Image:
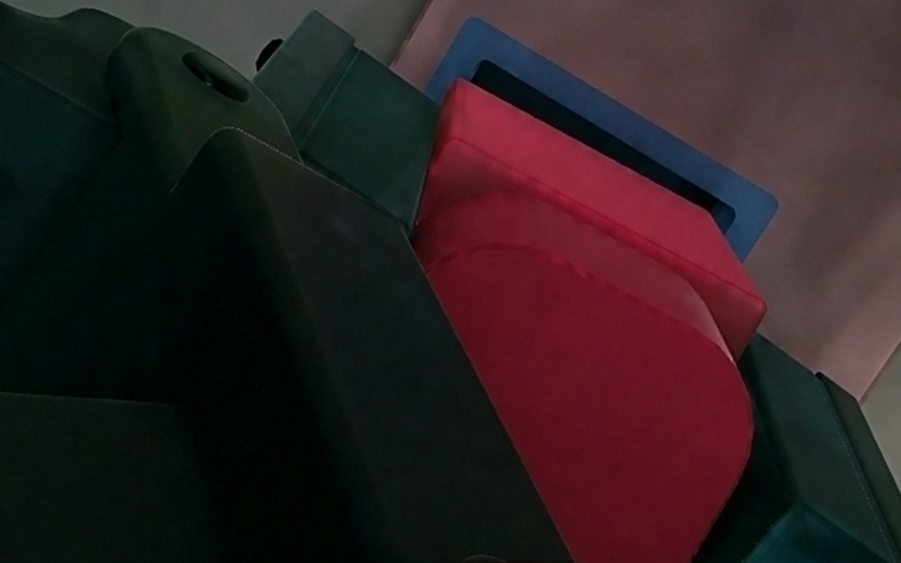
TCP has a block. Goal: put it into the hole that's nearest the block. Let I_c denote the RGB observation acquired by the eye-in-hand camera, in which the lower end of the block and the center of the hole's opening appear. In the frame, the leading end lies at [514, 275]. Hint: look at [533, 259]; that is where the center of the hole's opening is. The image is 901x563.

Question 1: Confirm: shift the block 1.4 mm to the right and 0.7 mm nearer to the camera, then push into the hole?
No. Swing the block's tail end 6° to the left and 6° further from the camera, pivoting on its leading end. Then make that move, and slide it straight in.
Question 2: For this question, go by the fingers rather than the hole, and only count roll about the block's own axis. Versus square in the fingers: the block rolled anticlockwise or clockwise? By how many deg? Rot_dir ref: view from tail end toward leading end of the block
anticlockwise, 7°
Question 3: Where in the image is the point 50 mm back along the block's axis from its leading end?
[527, 425]
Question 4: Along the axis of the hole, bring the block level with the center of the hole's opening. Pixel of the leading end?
[519, 261]
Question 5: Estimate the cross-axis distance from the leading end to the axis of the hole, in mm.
1.6 mm
